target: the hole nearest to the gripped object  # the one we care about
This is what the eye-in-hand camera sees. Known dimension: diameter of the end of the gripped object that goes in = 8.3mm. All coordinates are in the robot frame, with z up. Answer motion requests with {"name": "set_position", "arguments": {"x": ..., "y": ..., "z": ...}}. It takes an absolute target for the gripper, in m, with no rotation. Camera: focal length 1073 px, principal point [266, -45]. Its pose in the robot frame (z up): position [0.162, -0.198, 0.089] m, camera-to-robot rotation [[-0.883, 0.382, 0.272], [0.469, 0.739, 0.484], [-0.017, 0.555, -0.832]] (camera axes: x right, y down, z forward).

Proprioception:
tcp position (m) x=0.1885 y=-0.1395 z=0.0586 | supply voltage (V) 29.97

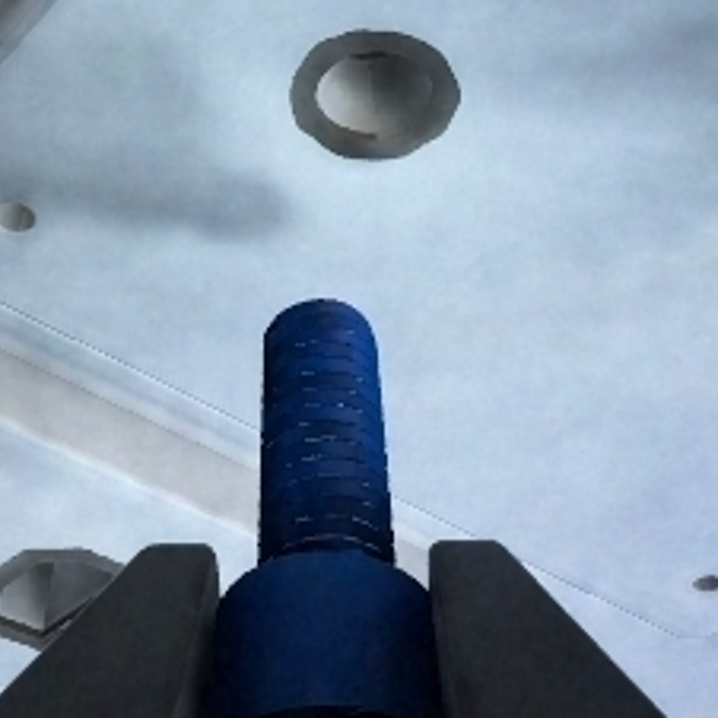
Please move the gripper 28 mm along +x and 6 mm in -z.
{"name": "set_position", "arguments": {"x": 0.2165, "y": -0.1395, "z": 0.0526}}
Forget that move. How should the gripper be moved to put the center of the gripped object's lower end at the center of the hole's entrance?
{"name": "set_position", "arguments": {"x": 0.1788, "y": -0.1493, "z": 0.0469}}
